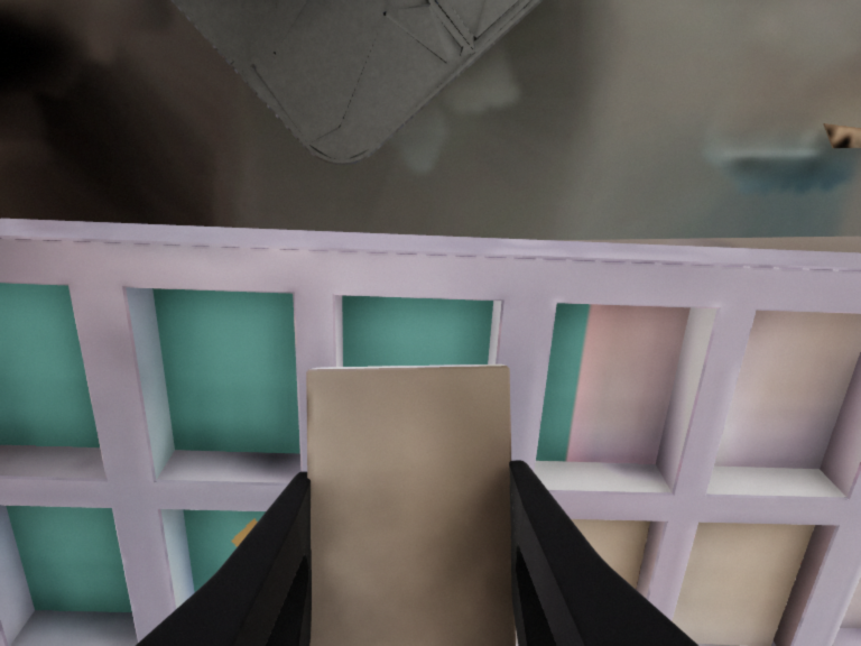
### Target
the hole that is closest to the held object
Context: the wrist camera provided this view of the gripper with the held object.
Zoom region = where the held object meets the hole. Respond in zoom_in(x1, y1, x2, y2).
zoom_in(110, 140, 600, 630)
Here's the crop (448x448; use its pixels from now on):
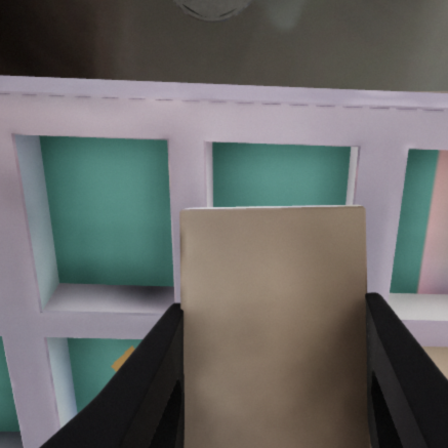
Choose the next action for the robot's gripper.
Tilt the held object's back end 25 degrees to the far side, pivoting on its leading end. Turn it 3 degrees clockwise, as seen from its back end. Then guide it straight in.
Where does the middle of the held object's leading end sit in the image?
x=275, y=327
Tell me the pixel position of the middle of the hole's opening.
x=278, y=236
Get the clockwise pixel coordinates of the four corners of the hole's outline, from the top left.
x=204, y=140, x=359, y=146, x=342, y=319, x=207, y=316
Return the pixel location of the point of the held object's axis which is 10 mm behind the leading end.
x=274, y=339
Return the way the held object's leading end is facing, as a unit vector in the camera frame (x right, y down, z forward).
[-0.01, 0.04, 1.00]
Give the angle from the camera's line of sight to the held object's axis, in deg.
14
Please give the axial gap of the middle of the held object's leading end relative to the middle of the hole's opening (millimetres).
40.9
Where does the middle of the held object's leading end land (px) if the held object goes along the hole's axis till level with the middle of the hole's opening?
x=278, y=233
